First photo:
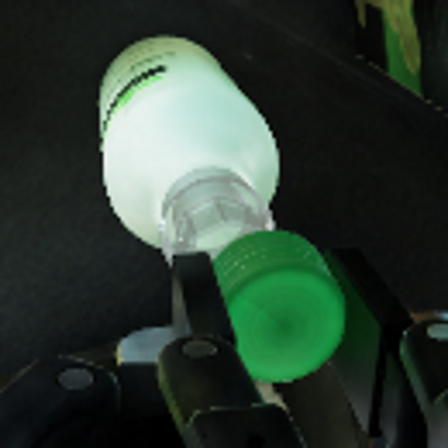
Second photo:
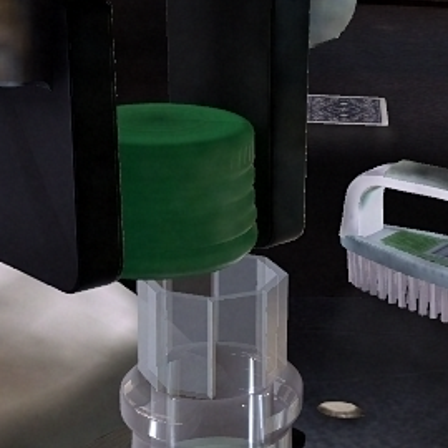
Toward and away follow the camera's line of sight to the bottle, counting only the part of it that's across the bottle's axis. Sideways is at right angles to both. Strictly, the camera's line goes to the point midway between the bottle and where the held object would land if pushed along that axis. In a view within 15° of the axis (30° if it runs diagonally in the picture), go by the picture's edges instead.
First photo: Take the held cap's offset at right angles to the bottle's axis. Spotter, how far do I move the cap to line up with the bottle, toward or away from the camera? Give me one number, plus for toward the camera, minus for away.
+5.1 mm

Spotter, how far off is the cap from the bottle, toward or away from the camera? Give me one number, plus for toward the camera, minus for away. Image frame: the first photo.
-5.1 mm

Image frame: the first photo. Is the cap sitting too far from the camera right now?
Yes

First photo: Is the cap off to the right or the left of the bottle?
It's off to the right.

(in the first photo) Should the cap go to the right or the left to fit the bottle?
It should go to the left.

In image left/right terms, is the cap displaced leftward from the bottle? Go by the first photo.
No
